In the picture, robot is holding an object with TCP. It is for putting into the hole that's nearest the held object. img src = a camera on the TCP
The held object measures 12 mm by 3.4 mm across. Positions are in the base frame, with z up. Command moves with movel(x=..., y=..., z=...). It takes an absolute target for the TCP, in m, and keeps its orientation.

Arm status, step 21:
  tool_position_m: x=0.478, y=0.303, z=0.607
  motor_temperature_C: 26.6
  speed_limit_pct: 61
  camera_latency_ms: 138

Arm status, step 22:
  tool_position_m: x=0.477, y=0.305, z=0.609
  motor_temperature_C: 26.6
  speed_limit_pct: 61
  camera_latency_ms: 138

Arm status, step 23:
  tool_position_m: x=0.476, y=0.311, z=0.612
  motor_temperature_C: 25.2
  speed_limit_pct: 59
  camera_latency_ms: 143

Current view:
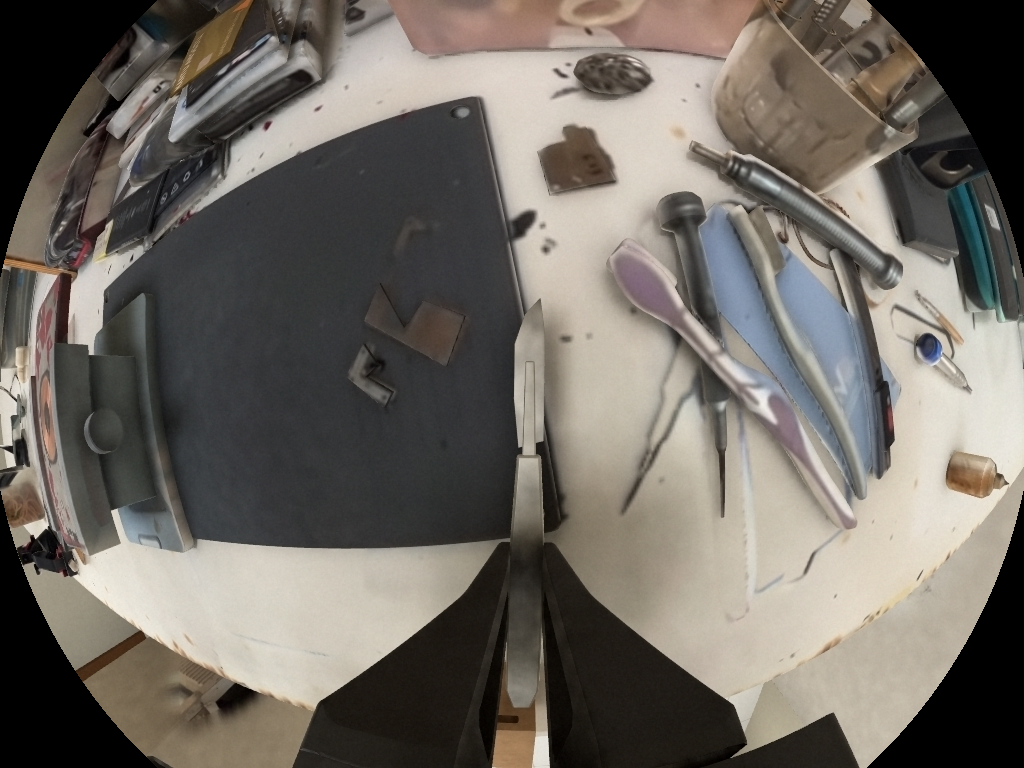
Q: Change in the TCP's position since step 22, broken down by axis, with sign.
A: x=-0.001, y=0.006, z=0.003
